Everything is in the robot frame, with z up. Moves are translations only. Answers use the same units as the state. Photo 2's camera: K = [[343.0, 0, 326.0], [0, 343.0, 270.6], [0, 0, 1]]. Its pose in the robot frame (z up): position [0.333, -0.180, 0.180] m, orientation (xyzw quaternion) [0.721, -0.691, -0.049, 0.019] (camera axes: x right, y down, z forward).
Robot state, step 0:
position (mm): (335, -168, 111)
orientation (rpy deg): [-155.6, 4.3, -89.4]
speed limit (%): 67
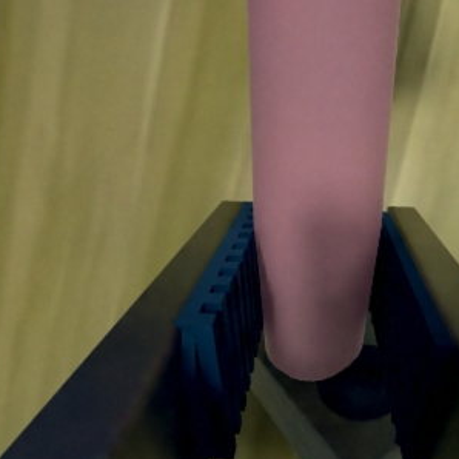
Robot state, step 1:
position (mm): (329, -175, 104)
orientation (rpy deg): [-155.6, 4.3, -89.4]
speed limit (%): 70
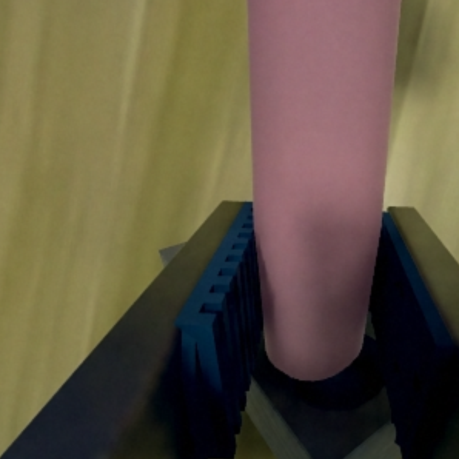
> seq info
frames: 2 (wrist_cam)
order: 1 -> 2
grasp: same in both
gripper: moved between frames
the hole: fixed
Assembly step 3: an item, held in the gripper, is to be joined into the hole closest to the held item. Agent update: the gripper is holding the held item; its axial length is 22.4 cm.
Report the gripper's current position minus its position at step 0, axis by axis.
(-6, -7, -7)
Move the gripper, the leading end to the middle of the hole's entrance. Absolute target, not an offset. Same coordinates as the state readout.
(325, -181, 103)
